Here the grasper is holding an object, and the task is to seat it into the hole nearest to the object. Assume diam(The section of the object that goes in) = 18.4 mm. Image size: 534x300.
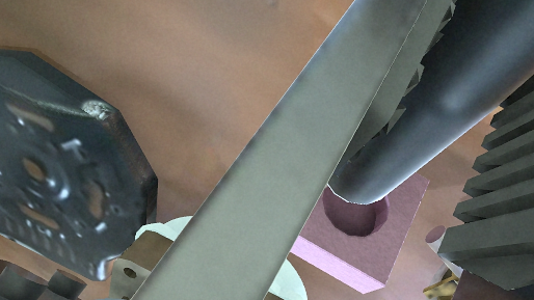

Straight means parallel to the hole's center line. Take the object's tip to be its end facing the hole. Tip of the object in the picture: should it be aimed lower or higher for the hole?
higher
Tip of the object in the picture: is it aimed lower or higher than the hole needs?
lower
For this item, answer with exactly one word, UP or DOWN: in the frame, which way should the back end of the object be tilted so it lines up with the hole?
DOWN
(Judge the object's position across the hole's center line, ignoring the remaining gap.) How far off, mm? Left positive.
11.7 mm
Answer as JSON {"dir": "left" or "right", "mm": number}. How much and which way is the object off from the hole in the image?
{"dir": "left", "mm": 11.7}
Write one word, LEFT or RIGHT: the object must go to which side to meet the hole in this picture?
RIGHT
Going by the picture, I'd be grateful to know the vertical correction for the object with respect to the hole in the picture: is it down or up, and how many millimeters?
Up, 4.6 mm
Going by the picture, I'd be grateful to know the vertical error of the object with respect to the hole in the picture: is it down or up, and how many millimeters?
Down, 4.6 mm
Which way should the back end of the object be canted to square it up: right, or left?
It should be canted left.
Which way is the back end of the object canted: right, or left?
It's canted right.
